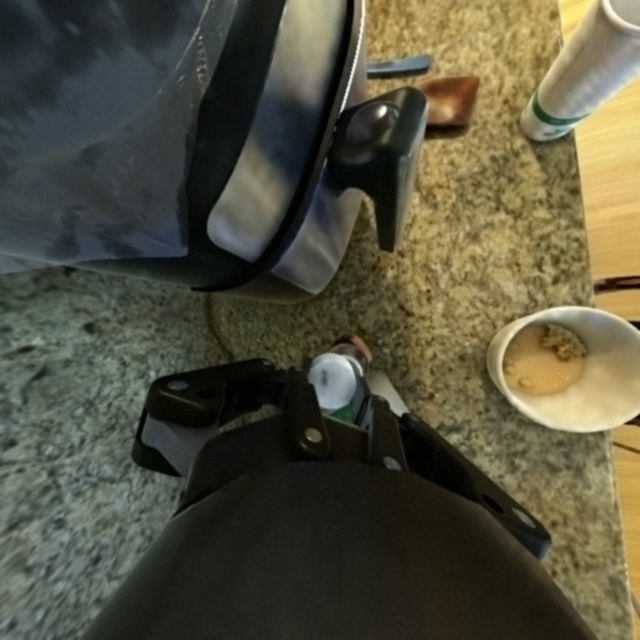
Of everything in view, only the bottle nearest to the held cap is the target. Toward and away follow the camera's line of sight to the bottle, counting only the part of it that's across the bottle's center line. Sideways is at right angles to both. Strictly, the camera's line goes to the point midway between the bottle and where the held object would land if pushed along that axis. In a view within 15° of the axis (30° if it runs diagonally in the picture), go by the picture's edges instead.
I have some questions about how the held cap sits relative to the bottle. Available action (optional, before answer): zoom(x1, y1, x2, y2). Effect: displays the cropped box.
zoom(280, 330, 400, 450)
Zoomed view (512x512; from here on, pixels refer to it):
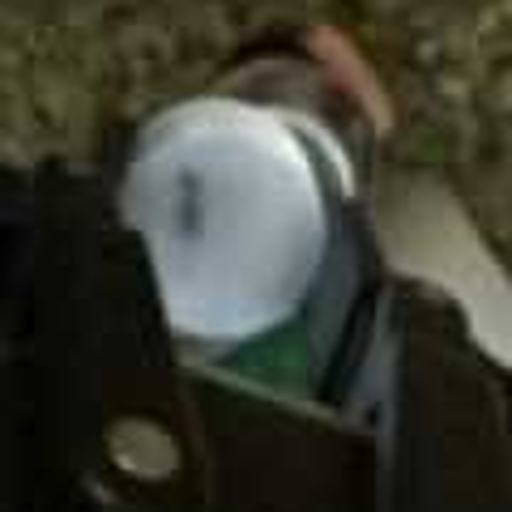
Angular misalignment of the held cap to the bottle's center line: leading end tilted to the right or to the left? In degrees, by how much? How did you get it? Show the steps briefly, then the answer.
Leading end at (213, 197)
10 mm back along its center line: (214, 216)
If it were straight, that would be at (203, 213)
The difference has a component of 11.7 px to the right
At about 5.35 px/mm, that's 11.7 / 5.35 = 2.2 mm
Its tail end leans asin(2.2 / 10) = 13° that way, so its leading end points to the left
Answer: left, 13 degrees
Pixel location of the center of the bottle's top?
(264, 204)
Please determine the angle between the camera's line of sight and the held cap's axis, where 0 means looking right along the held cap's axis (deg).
20 degrees
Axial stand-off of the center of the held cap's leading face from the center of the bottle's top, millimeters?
Unclear from this far: roughly 5 to 24 mm. A closer look would settle it.
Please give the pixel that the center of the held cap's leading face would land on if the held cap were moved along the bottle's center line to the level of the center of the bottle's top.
(221, 184)
